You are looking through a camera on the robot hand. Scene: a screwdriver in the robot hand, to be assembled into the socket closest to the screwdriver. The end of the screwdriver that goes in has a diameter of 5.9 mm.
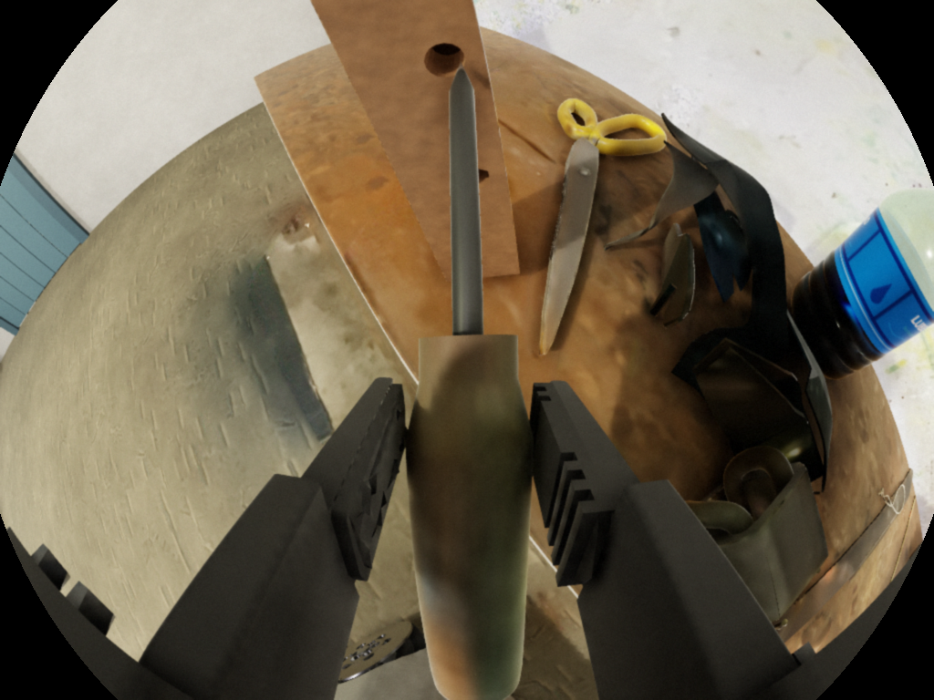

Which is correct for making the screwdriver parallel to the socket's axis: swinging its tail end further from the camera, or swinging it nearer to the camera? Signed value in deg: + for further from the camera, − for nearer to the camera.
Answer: -21
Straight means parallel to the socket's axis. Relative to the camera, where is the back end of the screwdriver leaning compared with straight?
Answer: Away from the camera
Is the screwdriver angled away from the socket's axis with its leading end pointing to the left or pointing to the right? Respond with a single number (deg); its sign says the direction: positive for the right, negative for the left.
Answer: -3
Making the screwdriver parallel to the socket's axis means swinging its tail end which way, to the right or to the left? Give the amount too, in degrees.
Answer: left, 3°
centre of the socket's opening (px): [444, 60]
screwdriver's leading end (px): [460, 61]
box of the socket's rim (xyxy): [424, 43, 464, 77]
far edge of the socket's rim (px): [443, 77]
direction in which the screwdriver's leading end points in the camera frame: [-0.03, -1.00, 0.00]
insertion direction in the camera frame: [-0.01, -0.93, 0.37]
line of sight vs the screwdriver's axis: 41°
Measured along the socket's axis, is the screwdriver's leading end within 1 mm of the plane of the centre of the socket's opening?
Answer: yes
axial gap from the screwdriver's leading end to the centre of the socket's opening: 0.2 mm
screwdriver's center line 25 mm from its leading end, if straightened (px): [460, 99]
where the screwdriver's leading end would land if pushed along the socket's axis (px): [460, 61]
